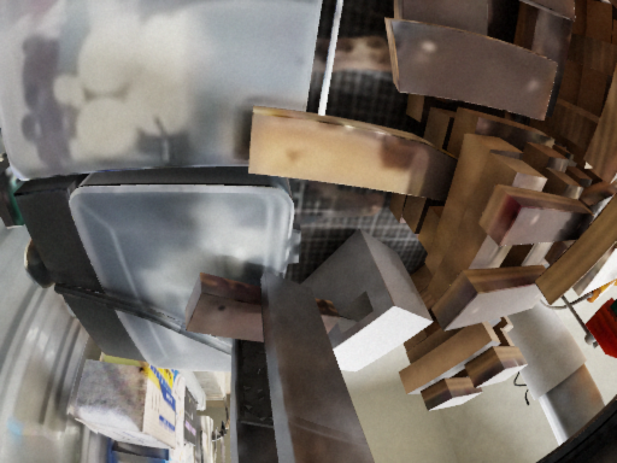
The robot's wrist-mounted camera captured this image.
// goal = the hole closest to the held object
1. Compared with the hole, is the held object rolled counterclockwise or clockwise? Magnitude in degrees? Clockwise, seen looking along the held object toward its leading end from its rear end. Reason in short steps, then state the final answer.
Across its leading end, its midline runs from (312, 338) to (336, 308)
Matched to the hole, that would run from (311, 334) to (338, 312)
So it's rolled about 11° counterclockwise
Answer: Counterclockwise, 11 deg
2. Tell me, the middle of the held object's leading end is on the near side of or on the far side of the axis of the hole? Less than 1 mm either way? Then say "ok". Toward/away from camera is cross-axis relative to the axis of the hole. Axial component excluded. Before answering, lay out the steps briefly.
Leading end at (324, 324), hole at (353, 312)
Gap along the axis ≈ 13.7 mm
Pushed straight in, it lands at (342, 329)
Its miss has a component of 4.8 px to the far side
Scale that way ≈ 1.3 px/mm
Offset = 4.8 / 1.3 = 3.7 mm
Answer: Far side
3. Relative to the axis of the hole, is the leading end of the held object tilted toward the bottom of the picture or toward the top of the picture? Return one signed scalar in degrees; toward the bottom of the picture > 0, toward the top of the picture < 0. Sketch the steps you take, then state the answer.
Leading end at (324, 324)
50 mm back along its center line: (231, 310)
If it were straight, that would be at (235, 294)
The difference has a component of 15.9 px toward the bottom of the picture
At about 2.38 px/mm, that's 15.9 / 2.38 = 6.7 mm
Its rear end leans asin(6.7 / 50) = 8° that way, so its leading end points toward the top of the picture
Answer: -8
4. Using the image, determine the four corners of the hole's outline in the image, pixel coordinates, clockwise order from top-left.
(335, 314), (366, 290), (373, 310), (341, 334)
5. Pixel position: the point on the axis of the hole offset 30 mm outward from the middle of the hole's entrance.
(310, 297)
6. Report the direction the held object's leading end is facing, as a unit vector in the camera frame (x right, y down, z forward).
[0.79, 0.29, 0.54]
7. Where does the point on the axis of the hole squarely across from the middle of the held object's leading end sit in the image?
(335, 306)
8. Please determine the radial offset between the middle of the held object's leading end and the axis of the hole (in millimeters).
10.9 mm
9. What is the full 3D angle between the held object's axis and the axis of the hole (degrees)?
8 deg
